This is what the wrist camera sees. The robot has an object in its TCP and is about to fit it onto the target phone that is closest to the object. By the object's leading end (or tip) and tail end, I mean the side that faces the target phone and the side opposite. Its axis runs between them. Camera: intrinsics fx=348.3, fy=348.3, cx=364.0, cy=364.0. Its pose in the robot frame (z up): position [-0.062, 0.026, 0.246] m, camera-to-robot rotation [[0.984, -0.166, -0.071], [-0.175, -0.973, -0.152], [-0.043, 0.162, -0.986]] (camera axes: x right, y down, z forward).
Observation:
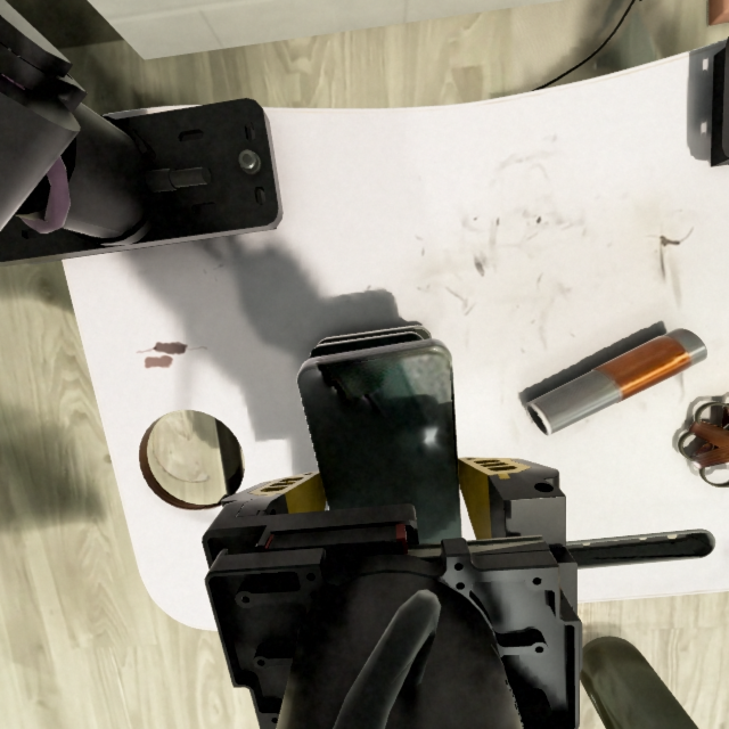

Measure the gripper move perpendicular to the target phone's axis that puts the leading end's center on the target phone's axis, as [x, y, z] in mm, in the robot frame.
[-4.0, -4.8, 0.0]

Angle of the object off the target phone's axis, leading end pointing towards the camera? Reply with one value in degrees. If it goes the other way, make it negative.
14

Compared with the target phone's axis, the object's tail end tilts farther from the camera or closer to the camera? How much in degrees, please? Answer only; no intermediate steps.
farther, 14°

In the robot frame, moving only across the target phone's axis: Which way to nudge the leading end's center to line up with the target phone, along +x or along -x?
-x

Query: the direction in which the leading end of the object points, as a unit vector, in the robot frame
[0.01, 0.24, -0.97]

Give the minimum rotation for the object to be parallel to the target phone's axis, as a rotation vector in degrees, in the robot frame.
[-14, 1, 0]

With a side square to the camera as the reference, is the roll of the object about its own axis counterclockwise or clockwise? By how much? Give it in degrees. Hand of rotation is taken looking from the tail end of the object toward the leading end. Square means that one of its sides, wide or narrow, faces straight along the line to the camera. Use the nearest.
counterclockwise, 3°

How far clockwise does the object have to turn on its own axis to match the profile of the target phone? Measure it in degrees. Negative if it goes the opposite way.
-1

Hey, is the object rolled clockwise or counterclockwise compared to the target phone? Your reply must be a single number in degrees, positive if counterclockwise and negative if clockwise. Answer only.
-1

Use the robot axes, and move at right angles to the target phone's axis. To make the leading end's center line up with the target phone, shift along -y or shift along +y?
-y

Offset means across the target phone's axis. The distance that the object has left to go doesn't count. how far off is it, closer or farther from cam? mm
closer, 5.2 mm

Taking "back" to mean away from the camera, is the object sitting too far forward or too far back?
too far forward

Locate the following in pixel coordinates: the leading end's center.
(389, 470)

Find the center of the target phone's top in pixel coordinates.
(383, 458)

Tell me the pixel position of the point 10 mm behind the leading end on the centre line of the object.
(390, 482)

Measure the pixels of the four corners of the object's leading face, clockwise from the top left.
(296, 355), (446, 335), (460, 557), (348, 567)

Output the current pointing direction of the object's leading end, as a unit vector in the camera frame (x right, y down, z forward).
[0.01, -0.40, 0.92]

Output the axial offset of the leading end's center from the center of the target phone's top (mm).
27.0 mm

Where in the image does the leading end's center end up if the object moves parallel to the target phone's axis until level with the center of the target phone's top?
(388, 451)
